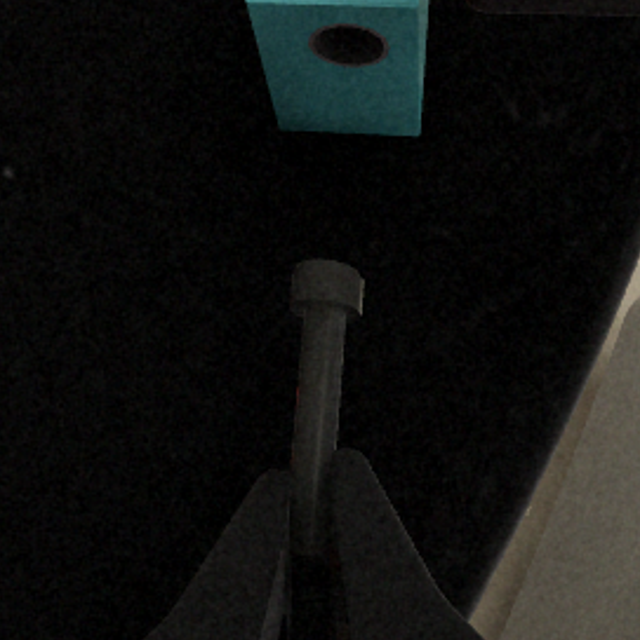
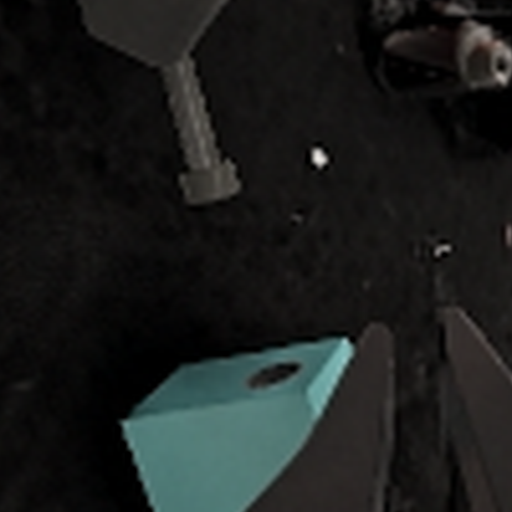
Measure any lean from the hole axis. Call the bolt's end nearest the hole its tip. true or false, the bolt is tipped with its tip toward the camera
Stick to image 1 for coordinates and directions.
false
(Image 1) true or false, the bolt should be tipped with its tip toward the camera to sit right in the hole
true
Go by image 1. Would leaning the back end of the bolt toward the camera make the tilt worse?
Yes
